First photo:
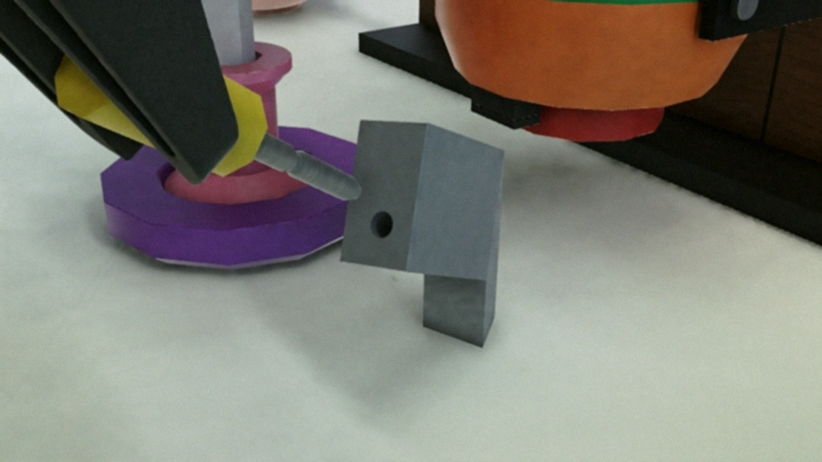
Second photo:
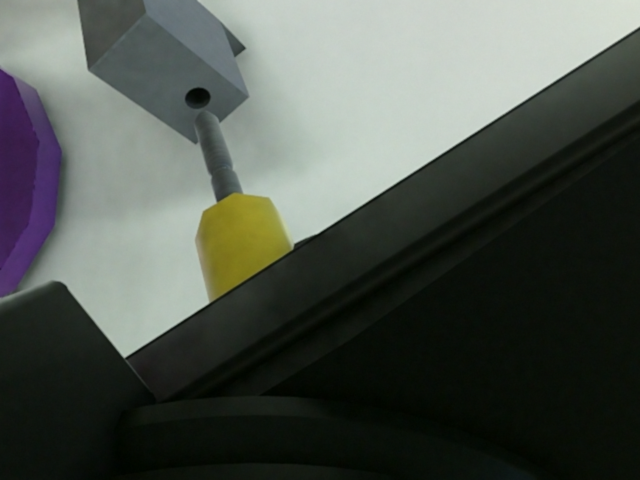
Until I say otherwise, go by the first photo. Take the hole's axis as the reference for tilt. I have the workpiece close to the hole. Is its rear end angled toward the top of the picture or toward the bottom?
Top
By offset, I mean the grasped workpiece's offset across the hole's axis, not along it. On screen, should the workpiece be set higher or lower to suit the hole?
lower
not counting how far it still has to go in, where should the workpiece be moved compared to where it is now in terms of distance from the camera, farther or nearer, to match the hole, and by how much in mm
farther, 3.6 mm
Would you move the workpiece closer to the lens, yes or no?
No
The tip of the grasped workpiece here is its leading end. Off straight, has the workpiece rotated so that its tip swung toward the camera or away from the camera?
Away from the camera
